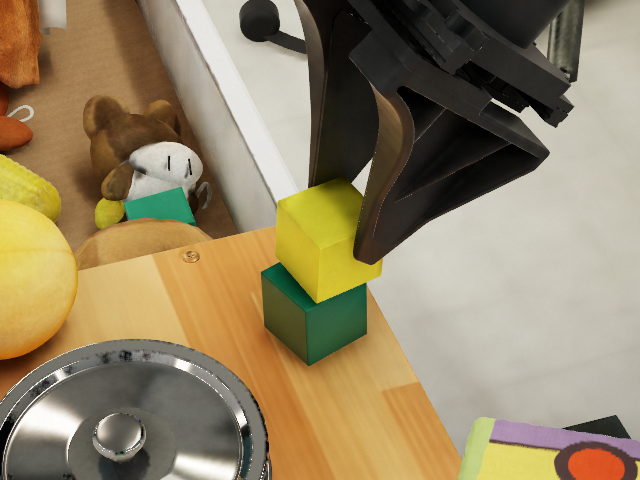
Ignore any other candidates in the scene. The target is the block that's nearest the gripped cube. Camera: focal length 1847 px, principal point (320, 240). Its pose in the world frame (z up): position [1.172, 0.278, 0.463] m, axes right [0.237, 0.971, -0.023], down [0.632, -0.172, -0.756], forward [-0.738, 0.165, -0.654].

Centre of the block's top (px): (313, 274)
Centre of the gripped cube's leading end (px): (328, 266)
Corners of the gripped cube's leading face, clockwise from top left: (274, 256), (339, 229), (382, 276), (316, 304)
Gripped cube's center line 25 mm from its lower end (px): (331, 218)
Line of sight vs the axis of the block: 48 degrees
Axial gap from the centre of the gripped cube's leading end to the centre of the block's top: 2.0 mm
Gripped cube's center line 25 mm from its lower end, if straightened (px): (326, 215)
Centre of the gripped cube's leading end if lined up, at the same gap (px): (313, 270)
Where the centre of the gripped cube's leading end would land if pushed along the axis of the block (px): (328, 270)

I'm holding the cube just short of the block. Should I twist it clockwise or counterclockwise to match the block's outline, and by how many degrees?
Counterclockwise, 4 degrees.

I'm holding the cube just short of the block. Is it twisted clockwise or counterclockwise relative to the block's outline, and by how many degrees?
Clockwise, 4 degrees.

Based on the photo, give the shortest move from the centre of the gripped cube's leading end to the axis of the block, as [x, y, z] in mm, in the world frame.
[1.0, -6.0, 0.0]

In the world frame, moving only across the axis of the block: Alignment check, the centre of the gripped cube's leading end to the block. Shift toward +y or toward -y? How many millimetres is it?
-y, 6.0 mm

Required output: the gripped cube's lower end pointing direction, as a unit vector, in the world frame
[-0.07, -0.06, -1.00]

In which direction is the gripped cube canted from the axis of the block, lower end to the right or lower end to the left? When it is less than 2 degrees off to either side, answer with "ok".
Left

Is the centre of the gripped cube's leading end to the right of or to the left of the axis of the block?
Right

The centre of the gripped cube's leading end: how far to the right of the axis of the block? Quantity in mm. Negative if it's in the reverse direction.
5.7

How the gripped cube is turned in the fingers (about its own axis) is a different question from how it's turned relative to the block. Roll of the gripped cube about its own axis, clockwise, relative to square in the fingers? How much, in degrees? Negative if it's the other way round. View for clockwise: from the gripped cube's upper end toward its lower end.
-1

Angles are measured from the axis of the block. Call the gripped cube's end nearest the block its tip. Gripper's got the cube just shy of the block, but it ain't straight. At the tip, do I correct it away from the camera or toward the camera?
Toward

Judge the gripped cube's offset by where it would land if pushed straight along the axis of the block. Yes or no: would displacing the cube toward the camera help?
Yes

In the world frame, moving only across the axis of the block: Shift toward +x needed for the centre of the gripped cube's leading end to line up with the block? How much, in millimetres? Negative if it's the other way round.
1.0

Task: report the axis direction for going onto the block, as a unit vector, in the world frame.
[0.00, 0.00, -1.00]
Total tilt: 5 degrees
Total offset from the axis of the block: 6.1 mm
